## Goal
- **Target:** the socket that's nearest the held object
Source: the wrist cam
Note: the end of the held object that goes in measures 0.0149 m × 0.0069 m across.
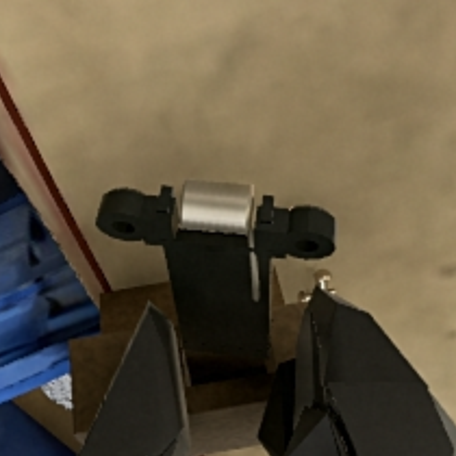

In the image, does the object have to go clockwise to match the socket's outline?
No.

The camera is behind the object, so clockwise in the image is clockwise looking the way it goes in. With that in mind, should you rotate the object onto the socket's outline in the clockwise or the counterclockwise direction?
Rotate it in the counterclockwise direction.

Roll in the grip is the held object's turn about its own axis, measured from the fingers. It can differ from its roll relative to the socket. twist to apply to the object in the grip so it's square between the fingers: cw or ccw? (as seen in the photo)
ccw

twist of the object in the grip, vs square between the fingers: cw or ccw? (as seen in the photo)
cw

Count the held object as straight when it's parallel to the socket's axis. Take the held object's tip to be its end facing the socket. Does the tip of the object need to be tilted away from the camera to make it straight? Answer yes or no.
yes
